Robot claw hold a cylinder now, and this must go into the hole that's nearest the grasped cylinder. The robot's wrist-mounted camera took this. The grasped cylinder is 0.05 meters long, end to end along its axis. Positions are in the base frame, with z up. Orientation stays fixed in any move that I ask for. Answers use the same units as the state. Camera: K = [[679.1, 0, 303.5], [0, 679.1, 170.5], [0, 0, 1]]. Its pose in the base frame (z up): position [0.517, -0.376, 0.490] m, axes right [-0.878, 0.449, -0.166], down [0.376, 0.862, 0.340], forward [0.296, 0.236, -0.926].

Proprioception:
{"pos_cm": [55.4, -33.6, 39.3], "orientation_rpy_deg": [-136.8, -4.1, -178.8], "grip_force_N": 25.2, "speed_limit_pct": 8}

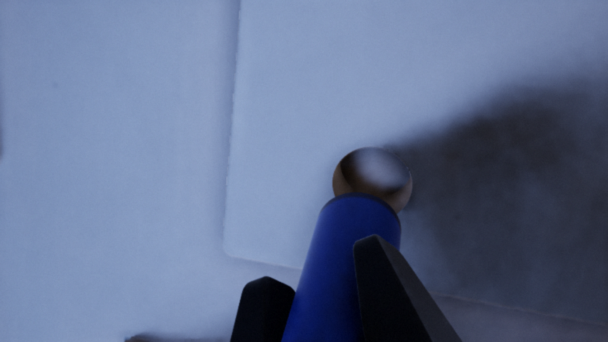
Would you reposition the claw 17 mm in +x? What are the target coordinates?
[57.1, -33.6, 39.3]
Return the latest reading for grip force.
25.2 N
